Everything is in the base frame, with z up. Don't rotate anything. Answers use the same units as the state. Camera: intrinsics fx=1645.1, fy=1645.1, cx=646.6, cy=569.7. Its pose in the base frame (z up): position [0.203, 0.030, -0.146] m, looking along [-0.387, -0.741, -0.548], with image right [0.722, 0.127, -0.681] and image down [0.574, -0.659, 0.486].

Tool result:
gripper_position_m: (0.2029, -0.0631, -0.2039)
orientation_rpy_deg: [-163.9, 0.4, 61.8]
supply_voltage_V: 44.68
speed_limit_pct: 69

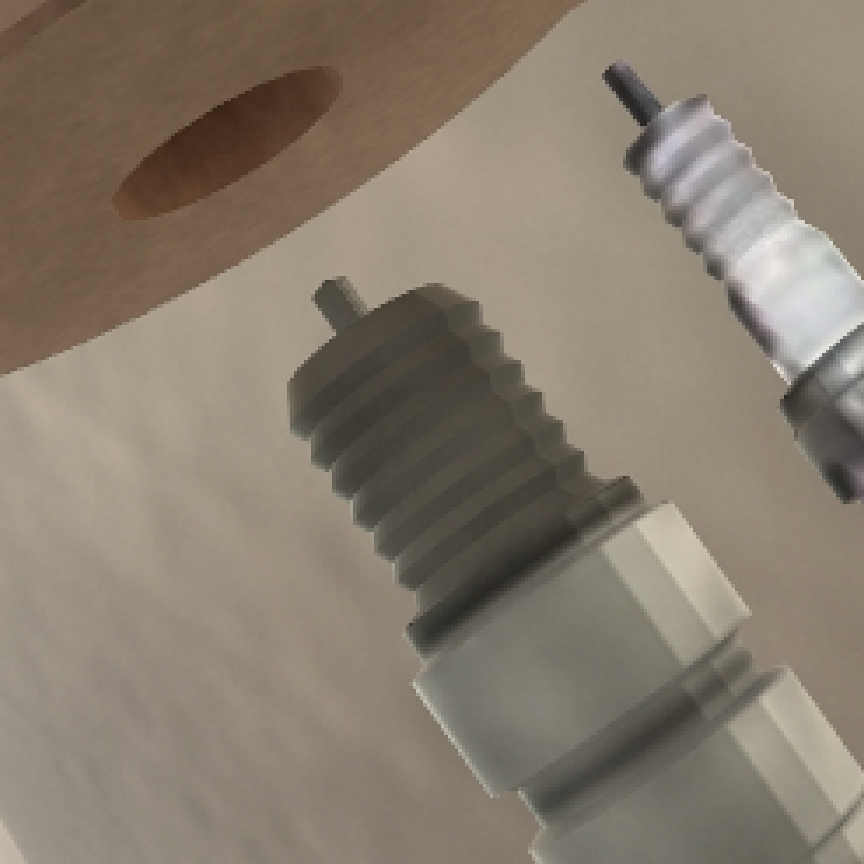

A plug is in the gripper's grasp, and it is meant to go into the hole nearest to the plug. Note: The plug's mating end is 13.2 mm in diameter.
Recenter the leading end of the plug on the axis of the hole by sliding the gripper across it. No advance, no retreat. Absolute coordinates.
(0.2029, -0.0631, -0.2036)
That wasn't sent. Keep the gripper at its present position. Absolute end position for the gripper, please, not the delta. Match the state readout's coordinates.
(0.2029, -0.0631, -0.2039)
